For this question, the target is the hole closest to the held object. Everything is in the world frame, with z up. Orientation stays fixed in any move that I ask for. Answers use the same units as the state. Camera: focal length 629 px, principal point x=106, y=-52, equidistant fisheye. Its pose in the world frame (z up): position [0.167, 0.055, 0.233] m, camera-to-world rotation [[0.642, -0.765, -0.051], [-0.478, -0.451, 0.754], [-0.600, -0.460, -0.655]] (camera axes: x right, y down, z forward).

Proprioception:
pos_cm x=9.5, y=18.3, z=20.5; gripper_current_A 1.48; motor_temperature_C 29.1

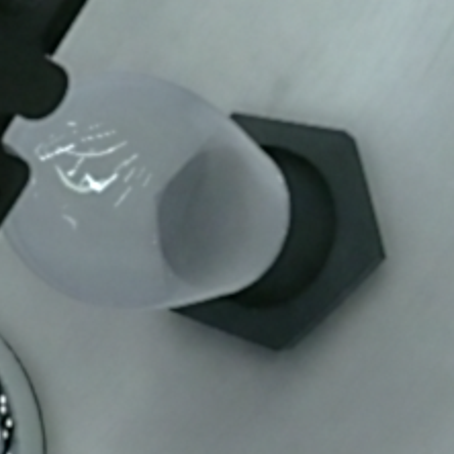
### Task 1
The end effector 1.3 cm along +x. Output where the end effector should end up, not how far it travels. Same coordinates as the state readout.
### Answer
x=10.8, y=18.3, z=20.5
